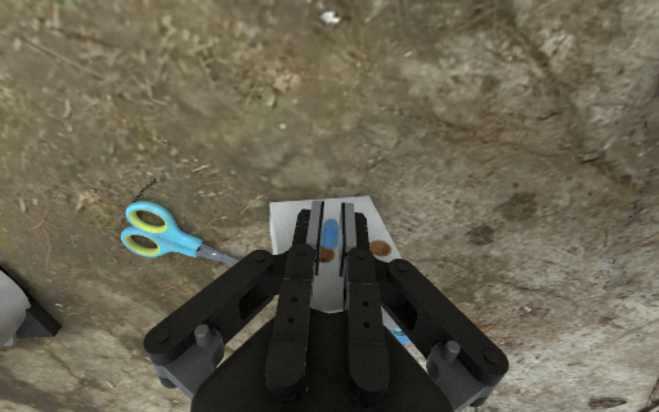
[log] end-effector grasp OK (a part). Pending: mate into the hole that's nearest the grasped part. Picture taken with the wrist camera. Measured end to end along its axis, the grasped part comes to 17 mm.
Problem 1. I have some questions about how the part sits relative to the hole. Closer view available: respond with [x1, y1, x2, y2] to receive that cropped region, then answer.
[250, 190, 380, 320]
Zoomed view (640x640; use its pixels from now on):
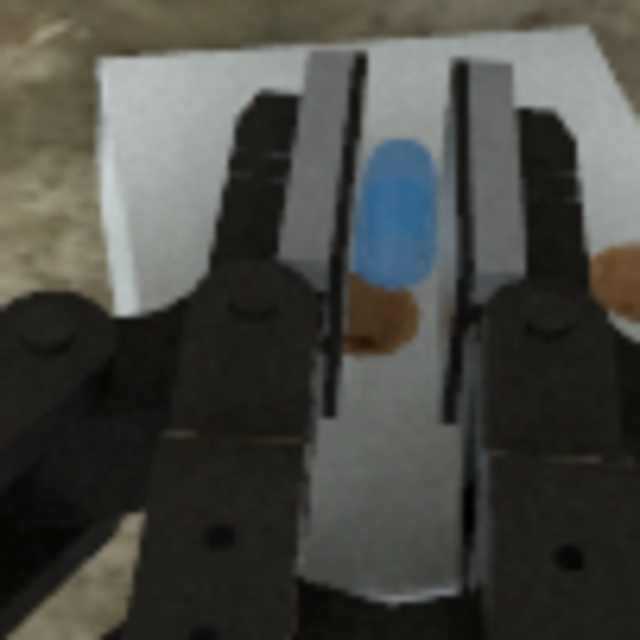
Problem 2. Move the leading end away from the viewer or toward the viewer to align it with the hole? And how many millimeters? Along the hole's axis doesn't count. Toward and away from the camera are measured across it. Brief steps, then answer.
Leading end at [392, 256], hole at [360, 312]
Gap along the axis ≈ 8.4 mm
Pushed straight in, it lands at [386, 304]
Its miss has a component of 11.5 px away from the viewer
Scale that way ≈ 5.67 px/mm
Offset = 11.5 / 5.67 = 2.0 mm
Answer: 2.0 mm toward
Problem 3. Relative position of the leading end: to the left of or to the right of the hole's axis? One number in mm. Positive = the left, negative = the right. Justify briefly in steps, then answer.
Leading end at [392, 256], hole at [360, 312]
Gap along the axis ≈ 8.4 mm
Pushed straight in, it lands at [386, 304]
Its miss has a component of 24.1 px to the right
Scale that way ≈ 7.89 px/mm
Offset = 24.1 / 7.89 = 3.1 mm
Answer: -3.1
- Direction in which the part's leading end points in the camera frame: [-0.07, 0.74, 0.67]
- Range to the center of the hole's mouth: 21.7 cm
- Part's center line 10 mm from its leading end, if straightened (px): [399, 196]
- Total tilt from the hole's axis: 5 deg
